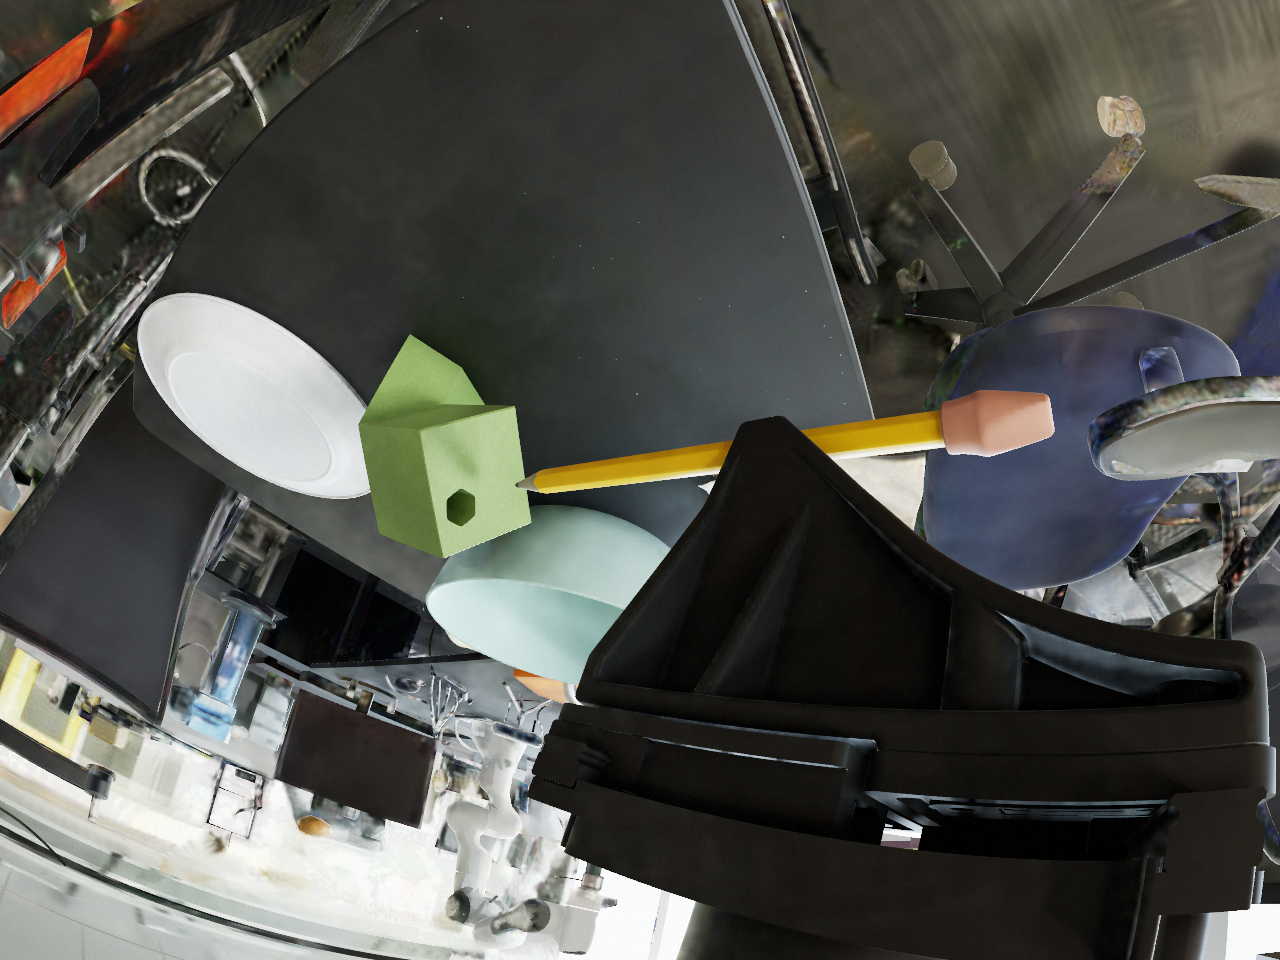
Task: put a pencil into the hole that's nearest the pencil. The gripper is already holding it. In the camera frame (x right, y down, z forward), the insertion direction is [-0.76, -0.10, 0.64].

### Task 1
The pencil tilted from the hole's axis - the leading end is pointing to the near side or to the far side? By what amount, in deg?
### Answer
Far side, 3 deg
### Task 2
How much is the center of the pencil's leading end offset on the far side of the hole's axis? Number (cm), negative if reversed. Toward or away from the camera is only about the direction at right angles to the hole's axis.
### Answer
0.81
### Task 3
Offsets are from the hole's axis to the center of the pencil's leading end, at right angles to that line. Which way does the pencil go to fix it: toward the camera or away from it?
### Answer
Toward the camera, 8.1 mm.
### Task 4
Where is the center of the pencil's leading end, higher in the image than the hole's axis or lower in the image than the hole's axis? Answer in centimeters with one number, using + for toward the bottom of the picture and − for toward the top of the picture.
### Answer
-1.17
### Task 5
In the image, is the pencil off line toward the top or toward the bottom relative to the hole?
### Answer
Toward the top
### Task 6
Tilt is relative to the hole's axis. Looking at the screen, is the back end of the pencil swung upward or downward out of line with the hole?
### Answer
upward
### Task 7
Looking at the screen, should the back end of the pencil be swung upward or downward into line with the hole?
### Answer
downward
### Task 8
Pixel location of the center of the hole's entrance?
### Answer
[461, 507]
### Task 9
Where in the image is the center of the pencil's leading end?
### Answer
[516, 485]
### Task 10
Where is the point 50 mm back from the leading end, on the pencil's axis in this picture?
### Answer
[622, 470]
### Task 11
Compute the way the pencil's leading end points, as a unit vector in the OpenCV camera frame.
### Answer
[-0.75, 0.09, 0.65]
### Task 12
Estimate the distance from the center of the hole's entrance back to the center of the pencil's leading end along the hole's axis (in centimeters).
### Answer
1.86 cm
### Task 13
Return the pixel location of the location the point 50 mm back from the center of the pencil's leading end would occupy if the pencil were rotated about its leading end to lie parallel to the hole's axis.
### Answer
[624, 504]
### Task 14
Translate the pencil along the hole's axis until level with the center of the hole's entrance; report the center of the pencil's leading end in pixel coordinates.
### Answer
[485, 479]
